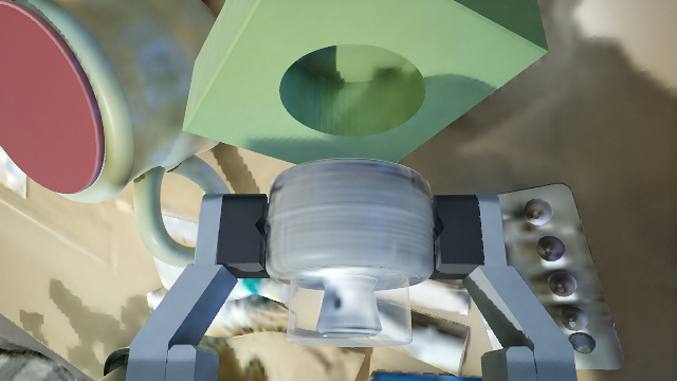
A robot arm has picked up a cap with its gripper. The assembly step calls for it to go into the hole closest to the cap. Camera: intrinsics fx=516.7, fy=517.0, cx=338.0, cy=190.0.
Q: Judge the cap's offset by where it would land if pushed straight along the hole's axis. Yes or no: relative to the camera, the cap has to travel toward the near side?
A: No
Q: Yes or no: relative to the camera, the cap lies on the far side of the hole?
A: No
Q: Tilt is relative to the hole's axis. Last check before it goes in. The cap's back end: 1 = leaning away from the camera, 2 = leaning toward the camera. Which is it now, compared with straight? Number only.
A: 1
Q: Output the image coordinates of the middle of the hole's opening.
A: (352, 96)
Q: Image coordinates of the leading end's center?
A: (349, 188)
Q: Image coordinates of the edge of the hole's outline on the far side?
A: (352, 136)
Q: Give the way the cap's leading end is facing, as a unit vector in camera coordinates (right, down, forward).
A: [0.01, -0.94, 0.35]
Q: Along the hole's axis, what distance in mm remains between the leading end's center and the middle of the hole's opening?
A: 33 mm
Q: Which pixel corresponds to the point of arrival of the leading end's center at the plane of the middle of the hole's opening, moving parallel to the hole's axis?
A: (350, 85)
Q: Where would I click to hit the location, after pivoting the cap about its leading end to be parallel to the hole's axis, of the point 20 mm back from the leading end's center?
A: (349, 264)
